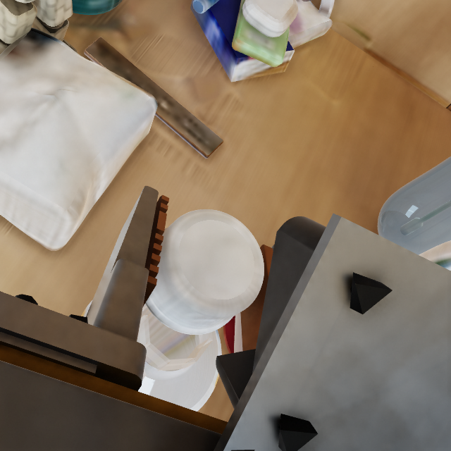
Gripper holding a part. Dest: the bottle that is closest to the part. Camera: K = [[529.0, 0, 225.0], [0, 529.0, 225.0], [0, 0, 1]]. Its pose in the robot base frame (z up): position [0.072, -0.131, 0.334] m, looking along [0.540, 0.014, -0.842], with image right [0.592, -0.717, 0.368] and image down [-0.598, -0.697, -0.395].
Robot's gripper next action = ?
Tilt the part's back end 5° left, pivoting on its leading end. Shift the part 8 mm right and 4 mm toward the bottom of the picture. Then push it straight on.
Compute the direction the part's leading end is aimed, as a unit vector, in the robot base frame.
[-0.05, 0.07, -1.00]
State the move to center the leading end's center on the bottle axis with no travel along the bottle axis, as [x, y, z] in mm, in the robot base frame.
[2.0, -8.7, 0.0]
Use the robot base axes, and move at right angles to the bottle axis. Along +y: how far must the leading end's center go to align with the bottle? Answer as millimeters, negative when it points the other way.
-9
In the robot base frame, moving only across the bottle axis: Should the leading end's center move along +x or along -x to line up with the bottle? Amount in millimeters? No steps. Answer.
2 mm +x
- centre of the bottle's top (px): x=178, y=327
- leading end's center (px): x=190, y=279
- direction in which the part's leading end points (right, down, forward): [-0.45, 0.38, 0.81]
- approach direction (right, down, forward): [-0.37, 0.39, 0.84]
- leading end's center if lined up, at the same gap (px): x=218, y=296
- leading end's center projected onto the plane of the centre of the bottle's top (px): x=155, y=313
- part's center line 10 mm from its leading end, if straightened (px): x=202, y=266
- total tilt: 5°
